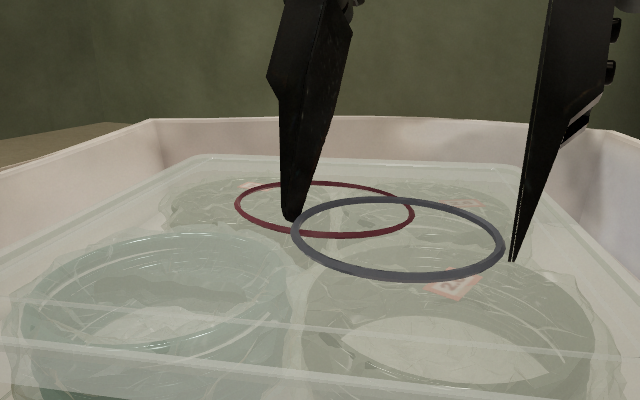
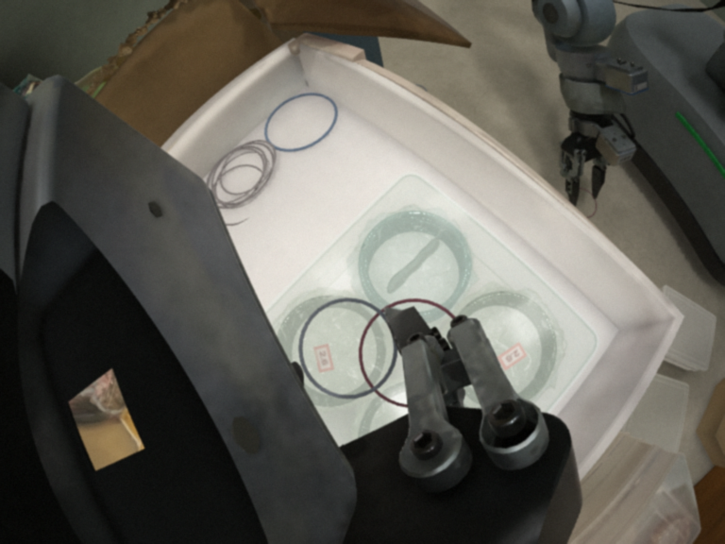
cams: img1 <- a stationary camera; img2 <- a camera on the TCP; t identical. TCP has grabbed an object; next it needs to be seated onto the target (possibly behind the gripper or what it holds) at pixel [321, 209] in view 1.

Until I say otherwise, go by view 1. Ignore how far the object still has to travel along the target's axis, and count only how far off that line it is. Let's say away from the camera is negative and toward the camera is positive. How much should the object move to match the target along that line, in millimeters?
-26.2 mm
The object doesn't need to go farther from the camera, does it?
Yes, it does.
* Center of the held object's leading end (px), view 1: (394, 234)
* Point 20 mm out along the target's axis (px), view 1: (321, 144)
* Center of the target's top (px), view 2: (414, 352)
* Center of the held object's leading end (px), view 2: (346, 348)
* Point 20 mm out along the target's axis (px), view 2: (412, 351)
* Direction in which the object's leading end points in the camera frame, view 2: [0.19, 0.24, 0.95]
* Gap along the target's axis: 3.4 mm
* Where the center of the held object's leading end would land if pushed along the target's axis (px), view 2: (348, 348)
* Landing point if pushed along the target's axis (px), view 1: (393, 247)
